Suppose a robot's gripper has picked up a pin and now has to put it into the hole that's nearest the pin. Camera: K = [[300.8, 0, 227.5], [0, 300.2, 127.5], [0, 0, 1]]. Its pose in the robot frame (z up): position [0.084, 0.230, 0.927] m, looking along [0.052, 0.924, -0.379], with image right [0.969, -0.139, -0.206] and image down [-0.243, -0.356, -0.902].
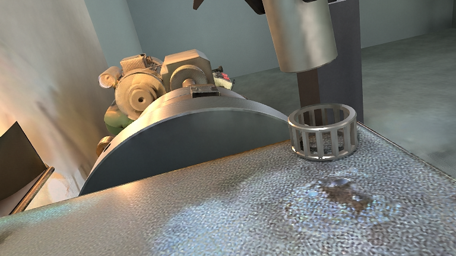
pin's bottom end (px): (308, 63)
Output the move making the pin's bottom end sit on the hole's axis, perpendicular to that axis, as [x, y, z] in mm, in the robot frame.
[2.6, -0.1, 0.0]
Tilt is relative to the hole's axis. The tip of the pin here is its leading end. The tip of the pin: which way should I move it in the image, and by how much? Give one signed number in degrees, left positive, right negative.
6°
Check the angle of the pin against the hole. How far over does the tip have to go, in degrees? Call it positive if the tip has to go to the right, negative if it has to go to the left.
-6°
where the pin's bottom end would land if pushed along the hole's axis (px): (314, 116)
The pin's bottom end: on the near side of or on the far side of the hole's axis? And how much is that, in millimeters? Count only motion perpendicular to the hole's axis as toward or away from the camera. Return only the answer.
0.8 mm to the near side
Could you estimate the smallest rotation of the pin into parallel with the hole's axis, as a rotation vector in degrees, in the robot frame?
[1, 6, 0]
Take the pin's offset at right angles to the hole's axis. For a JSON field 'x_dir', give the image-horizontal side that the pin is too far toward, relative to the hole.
left
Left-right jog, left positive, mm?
-2.5 mm
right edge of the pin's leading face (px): (337, 55)
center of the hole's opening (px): (320, 114)
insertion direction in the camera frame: [0.21, 0.90, 0.38]
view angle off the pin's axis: 76°
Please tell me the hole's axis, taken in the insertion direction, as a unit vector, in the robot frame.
[0.00, 0.00, -1.00]
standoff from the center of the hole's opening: 20.3 mm
